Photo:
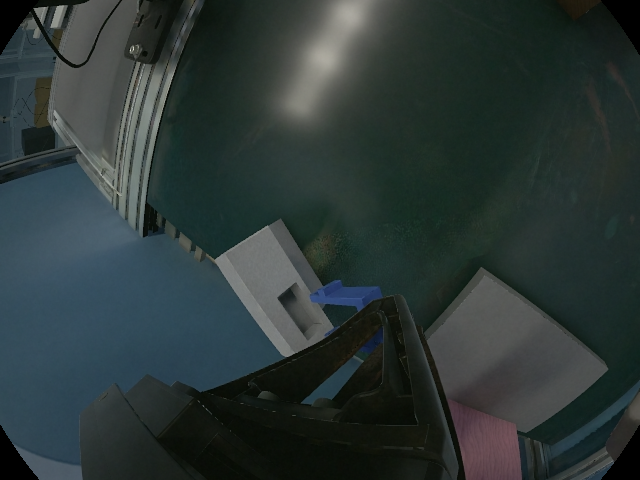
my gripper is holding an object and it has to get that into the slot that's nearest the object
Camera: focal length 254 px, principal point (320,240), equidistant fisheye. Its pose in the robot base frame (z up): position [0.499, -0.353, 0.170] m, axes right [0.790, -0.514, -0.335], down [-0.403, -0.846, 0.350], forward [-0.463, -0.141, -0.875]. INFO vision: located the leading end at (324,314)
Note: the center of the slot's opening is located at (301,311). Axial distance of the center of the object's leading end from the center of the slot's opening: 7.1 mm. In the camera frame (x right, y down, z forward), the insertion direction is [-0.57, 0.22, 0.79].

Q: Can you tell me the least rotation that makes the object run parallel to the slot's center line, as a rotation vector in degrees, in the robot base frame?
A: [-1, 3, 3]
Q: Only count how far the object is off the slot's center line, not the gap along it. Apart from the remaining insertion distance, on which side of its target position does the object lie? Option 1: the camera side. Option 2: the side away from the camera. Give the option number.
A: 2
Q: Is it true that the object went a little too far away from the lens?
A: Yes
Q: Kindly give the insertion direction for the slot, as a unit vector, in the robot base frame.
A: [-0.91, 0.00, -0.42]
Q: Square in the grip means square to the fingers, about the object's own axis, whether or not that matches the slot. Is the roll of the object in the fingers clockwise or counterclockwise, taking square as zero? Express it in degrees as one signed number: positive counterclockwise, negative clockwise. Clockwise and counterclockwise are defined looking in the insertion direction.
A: -13
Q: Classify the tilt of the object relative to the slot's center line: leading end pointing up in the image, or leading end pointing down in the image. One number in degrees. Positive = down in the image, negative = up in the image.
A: -4
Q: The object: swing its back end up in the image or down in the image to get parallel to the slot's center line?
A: Up
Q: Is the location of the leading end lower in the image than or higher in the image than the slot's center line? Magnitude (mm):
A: Lower, 1.1 mm
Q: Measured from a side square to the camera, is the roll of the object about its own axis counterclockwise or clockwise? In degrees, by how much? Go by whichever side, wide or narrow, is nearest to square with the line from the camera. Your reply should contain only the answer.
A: Counterclockwise, 34°
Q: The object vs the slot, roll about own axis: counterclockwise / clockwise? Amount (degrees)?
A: Clockwise, 13°
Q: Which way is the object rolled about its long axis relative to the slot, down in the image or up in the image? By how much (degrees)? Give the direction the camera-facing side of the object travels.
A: Up, 13°
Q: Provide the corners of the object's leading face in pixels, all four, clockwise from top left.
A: (307,295), (323,287), (338,331), (325,340)
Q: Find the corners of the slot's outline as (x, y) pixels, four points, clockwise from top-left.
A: (276,297), (295,281), (324,324), (307,341)
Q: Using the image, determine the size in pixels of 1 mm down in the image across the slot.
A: 1.7
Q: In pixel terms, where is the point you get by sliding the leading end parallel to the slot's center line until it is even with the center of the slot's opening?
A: (317,314)
